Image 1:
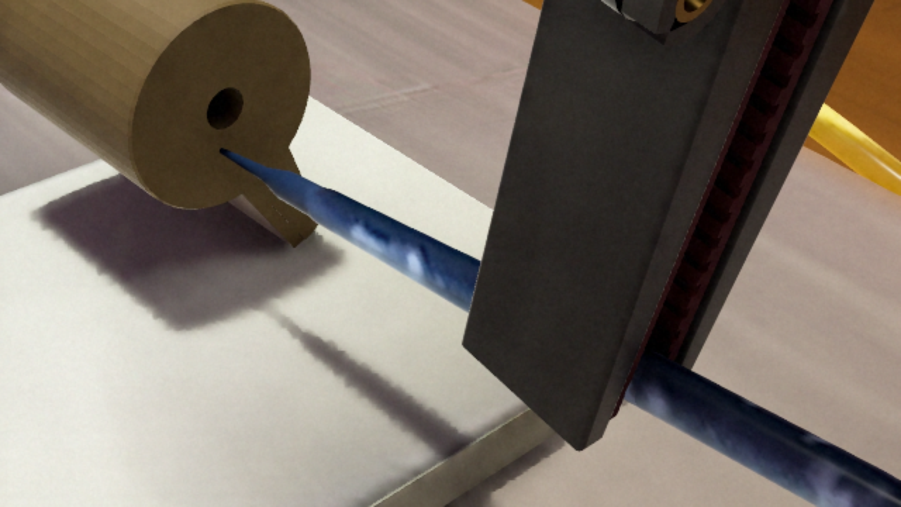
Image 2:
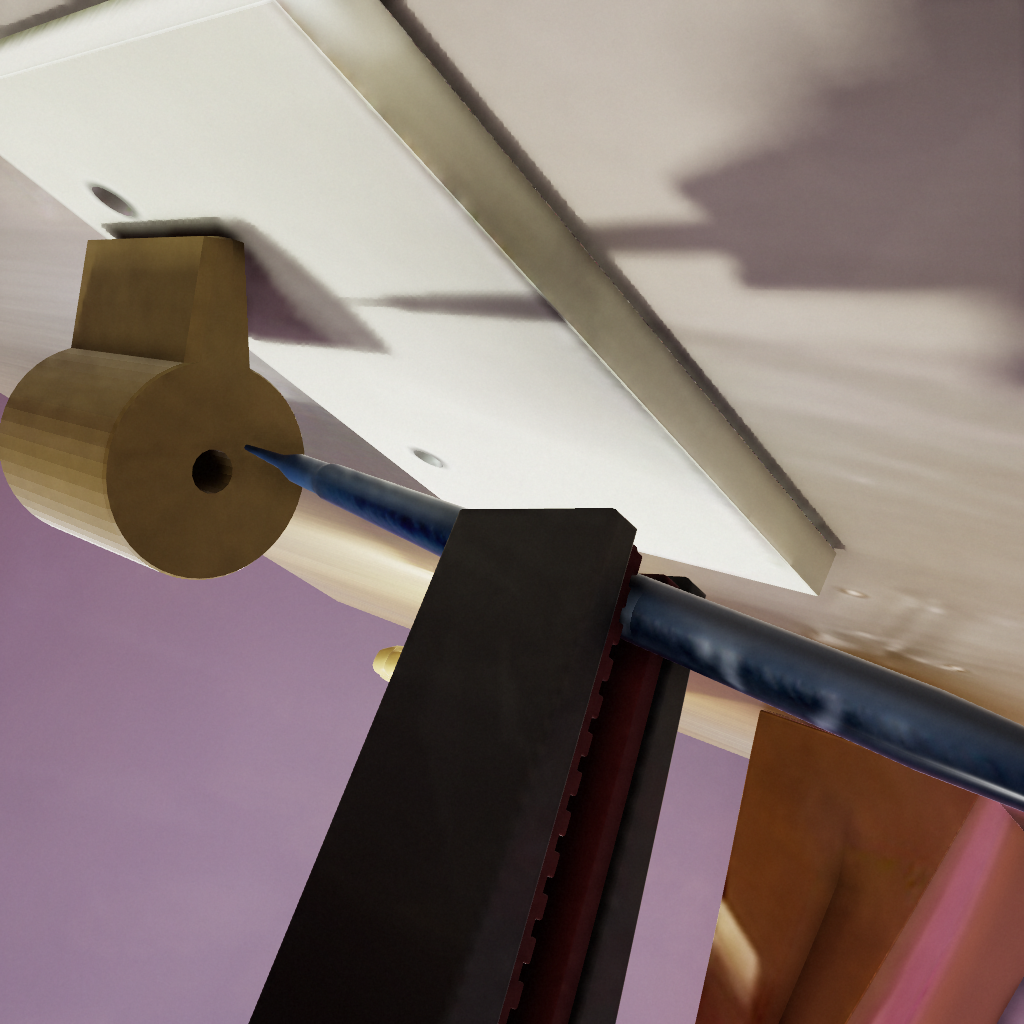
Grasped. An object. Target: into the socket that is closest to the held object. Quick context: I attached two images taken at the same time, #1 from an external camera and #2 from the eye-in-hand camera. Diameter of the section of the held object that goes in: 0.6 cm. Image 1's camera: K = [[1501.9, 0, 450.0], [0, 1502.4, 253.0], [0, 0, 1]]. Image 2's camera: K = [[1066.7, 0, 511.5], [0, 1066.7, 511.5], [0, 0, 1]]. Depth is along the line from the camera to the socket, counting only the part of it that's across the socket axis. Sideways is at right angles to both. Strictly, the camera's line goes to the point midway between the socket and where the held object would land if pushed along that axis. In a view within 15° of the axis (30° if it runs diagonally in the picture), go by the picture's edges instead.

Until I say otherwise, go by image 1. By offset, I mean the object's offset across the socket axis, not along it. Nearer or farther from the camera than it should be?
farther
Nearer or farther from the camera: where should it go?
nearer
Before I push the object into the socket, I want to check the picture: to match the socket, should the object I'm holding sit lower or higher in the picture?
higher
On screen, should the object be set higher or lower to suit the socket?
higher
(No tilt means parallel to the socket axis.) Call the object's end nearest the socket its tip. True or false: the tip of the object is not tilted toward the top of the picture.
True
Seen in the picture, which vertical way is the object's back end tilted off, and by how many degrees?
Up, 3.9°
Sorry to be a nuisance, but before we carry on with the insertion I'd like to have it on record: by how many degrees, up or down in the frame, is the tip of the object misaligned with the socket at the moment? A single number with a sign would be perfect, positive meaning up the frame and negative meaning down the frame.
-3.9°
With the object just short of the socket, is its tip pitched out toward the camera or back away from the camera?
Back away from the camera
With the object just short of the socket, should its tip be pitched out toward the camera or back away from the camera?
Out toward the camera
